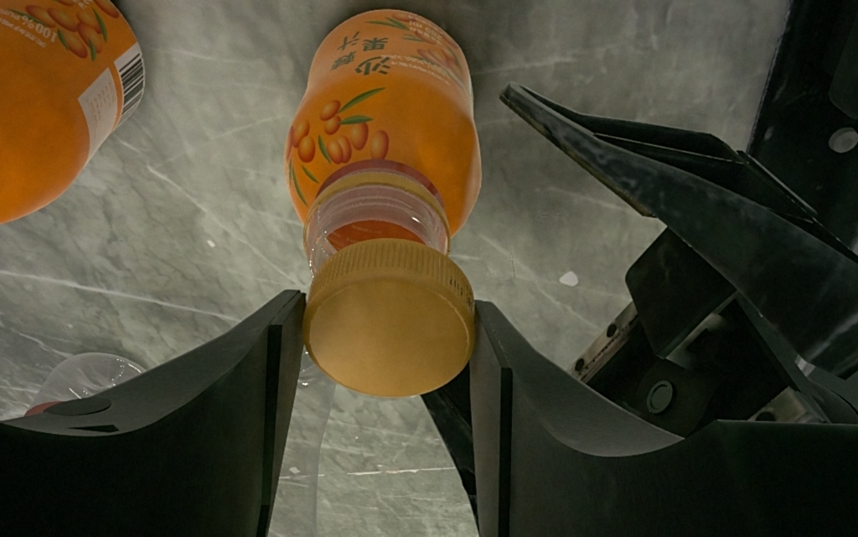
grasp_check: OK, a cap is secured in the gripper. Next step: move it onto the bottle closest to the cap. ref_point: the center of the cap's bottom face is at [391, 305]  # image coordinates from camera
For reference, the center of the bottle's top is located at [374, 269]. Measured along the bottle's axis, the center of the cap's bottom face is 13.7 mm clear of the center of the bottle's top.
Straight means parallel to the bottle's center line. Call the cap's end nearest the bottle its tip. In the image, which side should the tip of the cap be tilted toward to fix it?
Left
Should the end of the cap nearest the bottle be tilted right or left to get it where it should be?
left
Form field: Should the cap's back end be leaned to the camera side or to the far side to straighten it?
The back end should be leaned 2° to the far side.
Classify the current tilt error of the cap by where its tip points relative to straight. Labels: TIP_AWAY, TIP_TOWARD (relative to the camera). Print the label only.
TIP_AWAY
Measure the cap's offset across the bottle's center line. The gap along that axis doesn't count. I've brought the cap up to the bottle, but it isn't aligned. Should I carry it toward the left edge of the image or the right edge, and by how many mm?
The left edge, 5 mm
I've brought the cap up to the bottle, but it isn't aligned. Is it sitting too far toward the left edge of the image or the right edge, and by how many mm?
The right edge, 5 mm
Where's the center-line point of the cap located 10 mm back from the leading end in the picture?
[389, 334]
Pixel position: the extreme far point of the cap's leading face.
[387, 363]
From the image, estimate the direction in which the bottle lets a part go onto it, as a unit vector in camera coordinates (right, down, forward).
[-0.01, -0.64, 0.77]
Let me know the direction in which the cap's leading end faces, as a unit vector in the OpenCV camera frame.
[0.02, -0.61, 0.79]
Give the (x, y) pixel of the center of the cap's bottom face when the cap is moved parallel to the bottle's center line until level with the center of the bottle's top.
[393, 269]
